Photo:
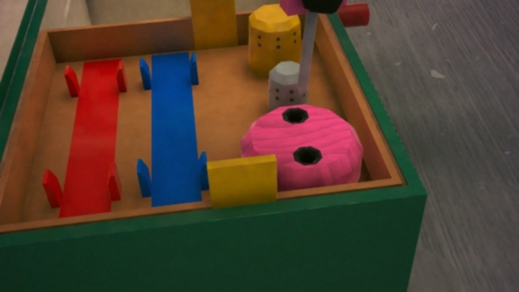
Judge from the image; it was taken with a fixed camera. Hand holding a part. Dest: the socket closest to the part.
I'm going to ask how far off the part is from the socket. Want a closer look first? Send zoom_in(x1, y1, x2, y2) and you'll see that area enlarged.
zoom_in(230, 10, 370, 150)
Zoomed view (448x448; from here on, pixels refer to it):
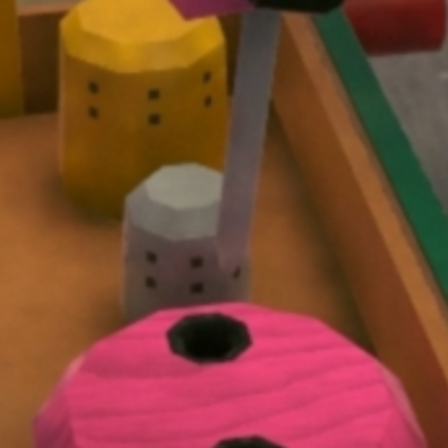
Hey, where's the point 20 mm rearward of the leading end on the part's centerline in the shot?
(246, 130)
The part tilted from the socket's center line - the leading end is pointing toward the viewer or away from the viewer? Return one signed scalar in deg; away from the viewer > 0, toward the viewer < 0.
3
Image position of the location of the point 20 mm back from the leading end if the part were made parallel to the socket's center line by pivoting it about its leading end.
(231, 124)
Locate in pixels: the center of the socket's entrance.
(208, 337)
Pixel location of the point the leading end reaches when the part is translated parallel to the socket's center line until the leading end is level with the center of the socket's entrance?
(227, 334)
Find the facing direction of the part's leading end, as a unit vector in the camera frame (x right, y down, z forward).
[-0.05, 0.72, 0.69]
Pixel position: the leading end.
(228, 270)
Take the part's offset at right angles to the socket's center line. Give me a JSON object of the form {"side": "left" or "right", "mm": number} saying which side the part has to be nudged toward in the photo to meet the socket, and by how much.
{"side": "left", "mm": 2.2}
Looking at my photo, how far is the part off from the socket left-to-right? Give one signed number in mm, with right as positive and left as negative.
+2.2 mm
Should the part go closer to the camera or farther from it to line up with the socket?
Closer
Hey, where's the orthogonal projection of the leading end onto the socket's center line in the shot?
(209, 274)
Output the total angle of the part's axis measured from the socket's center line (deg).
6
